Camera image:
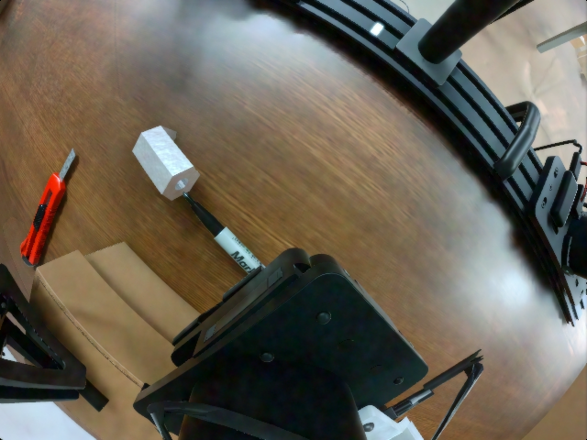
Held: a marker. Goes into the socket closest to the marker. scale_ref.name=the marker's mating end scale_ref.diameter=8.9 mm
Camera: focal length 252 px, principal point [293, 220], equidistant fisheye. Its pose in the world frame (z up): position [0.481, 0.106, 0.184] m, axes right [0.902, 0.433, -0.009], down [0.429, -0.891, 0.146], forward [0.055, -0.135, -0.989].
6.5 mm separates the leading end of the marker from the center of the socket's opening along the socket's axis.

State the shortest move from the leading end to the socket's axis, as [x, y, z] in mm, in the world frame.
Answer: [1.1, 1.0, -3.3]
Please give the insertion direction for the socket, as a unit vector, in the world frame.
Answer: [-0.92, 0.34, -0.21]
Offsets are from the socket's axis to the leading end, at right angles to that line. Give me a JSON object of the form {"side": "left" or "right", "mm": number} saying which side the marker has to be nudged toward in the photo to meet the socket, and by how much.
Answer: {"side": "right", "mm": 2.4}
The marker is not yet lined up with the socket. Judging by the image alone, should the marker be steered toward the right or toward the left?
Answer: Toward the right
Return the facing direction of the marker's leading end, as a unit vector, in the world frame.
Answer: [-0.92, 0.39, 0.09]
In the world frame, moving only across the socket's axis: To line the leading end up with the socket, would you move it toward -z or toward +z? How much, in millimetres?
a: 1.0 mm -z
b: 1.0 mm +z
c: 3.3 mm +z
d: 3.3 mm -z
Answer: d
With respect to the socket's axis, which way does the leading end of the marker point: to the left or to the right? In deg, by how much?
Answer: Left, 3 degrees
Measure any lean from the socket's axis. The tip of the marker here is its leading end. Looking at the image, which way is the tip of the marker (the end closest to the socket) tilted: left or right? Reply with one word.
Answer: left
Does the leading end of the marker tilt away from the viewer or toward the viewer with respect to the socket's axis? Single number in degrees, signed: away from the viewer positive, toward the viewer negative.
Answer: -17
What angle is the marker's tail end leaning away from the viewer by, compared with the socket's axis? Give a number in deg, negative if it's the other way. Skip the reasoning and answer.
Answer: +17
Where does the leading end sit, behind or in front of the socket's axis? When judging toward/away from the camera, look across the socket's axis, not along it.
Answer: In front
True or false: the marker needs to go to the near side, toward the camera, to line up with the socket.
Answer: False
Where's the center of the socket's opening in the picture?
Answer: [181, 184]
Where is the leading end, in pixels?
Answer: [183, 192]
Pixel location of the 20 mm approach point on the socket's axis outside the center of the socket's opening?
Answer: [198, 206]
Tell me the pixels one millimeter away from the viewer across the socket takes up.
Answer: 0.7
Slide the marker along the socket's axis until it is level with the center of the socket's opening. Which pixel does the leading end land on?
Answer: [177, 184]
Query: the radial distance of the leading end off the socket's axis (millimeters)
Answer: 3.6 mm
